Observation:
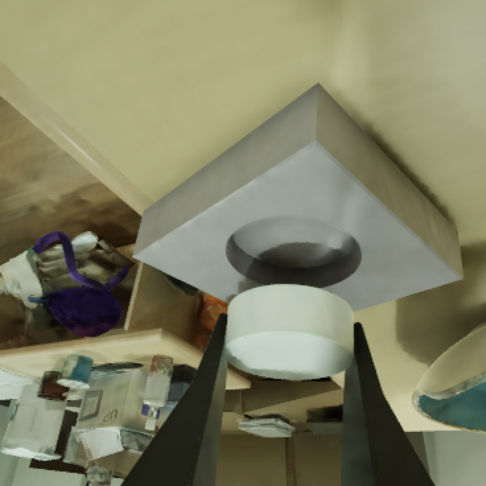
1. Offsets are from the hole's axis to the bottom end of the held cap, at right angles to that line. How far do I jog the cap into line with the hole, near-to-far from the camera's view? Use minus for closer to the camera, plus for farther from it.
-13 mm

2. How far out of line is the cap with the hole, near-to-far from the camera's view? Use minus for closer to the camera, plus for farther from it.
+13 mm
